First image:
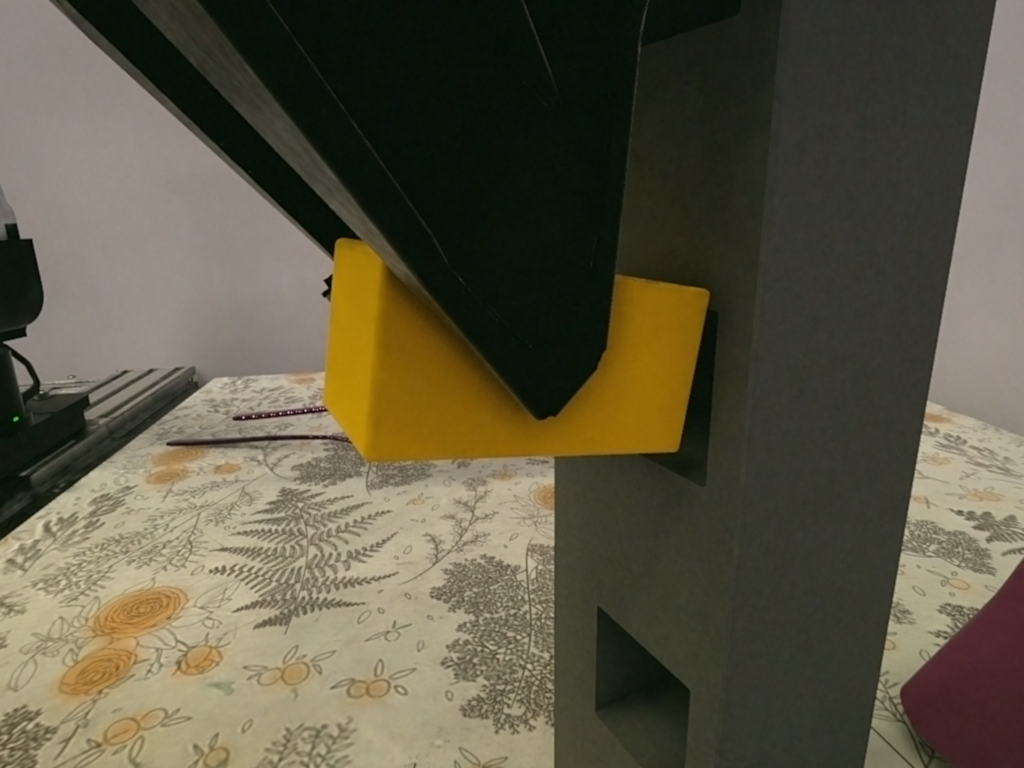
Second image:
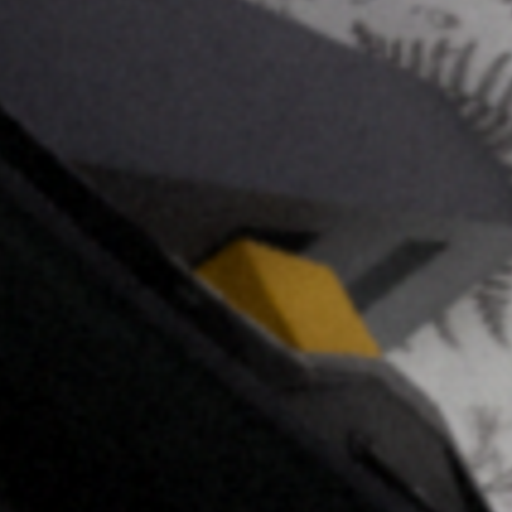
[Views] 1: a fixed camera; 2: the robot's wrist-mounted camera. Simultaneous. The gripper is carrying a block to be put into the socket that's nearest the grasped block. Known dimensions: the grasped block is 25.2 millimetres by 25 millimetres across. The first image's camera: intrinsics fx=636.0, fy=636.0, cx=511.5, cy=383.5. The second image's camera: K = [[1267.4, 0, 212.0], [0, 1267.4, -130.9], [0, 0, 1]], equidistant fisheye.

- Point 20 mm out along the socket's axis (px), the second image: (283, 407)
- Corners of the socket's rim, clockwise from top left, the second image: (80, 349), (239, 225), (324, 233), (182, 342)

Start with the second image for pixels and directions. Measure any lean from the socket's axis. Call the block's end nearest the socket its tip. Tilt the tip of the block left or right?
Left
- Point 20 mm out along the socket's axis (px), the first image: (554, 399)
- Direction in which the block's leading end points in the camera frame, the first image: [0.88, 0.02, 0.48]
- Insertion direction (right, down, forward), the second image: [-0.52, -0.69, 0.51]
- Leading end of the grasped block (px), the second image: (216, 302)
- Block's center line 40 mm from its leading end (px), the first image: (418, 343)

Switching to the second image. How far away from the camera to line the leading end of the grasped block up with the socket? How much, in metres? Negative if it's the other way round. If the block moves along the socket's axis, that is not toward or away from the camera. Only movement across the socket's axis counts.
0.006

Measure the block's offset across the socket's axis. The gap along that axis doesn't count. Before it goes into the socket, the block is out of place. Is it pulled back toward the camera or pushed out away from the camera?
Pulled back
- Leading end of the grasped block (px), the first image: (644, 356)
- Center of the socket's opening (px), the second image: (208, 290)

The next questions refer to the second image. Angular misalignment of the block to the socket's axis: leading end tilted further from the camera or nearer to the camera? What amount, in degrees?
Further, 9°

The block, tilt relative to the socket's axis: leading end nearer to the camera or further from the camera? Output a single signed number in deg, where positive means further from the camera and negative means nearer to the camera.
9
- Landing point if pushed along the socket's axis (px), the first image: (661, 353)
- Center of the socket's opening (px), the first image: (651, 381)
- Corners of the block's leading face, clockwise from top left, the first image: (613, 273), (713, 290), (680, 452), (590, 407)
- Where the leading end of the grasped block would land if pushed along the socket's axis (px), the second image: (202, 280)
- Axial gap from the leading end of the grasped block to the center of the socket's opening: 0.004 m

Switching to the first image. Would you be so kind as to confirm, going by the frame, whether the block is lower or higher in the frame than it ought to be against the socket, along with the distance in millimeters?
Higher, 4 mm

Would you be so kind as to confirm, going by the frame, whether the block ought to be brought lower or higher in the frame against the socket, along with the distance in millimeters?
Lower, 4 mm
